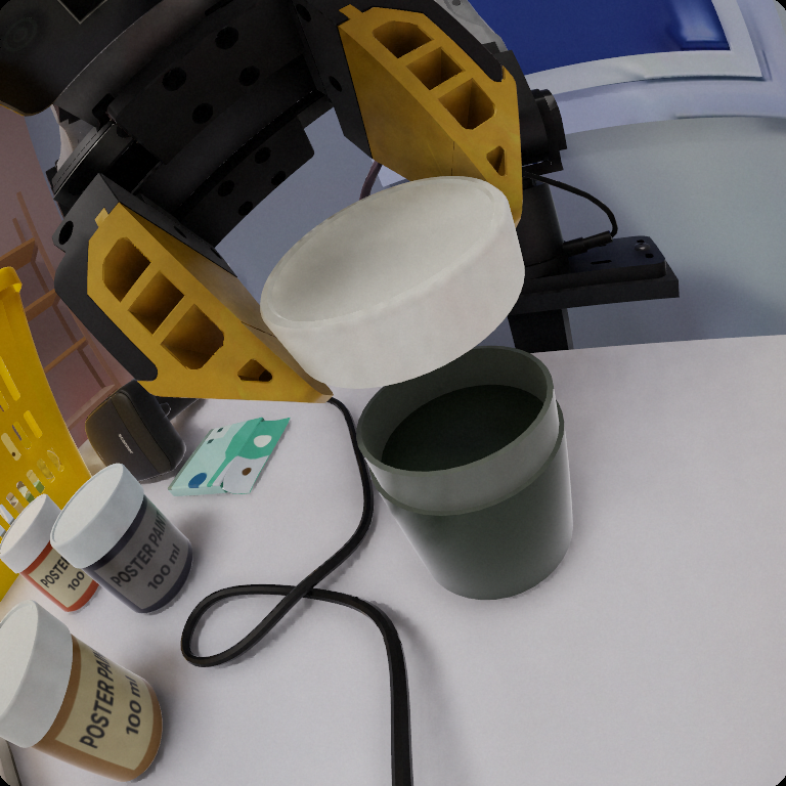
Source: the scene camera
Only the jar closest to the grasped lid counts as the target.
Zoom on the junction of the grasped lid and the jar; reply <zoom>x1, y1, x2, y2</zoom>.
<zoom>200, 130, 650, 580</zoom>
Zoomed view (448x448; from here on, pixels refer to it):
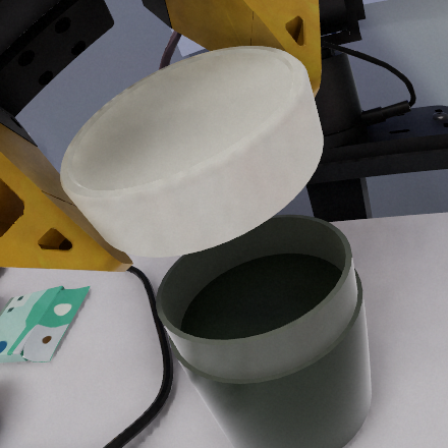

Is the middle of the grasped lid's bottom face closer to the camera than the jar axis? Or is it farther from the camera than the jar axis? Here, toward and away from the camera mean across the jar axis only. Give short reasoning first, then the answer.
Leading end at [200, 160], jar at [249, 267]
Gap along the axis ≈ 26.6 mm
Pushed straight on, it lands at [238, 256]
Its miss has a component of 14.4 px farther from the camera
Scale that way ≈ 2.19 px/mm
Offset = 14.4 / 2.19 = 6.6 mm
Answer: farther

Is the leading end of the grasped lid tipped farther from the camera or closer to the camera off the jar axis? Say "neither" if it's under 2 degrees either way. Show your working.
If it were straight, the grasped lid would be seen about 75° from end-on
It's seen about 58° from end-on
Its top leans 75 - 58 = 17° closer to the camera, so its leading end points farther from the camera
Answer: farther

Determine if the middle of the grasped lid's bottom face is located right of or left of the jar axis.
left
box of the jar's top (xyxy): [155, 214, 352, 345]
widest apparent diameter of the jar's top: 204 px
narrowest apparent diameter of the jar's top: 117 px
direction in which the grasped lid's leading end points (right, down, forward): [0.39, 0.60, 0.70]
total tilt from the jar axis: 17 degrees
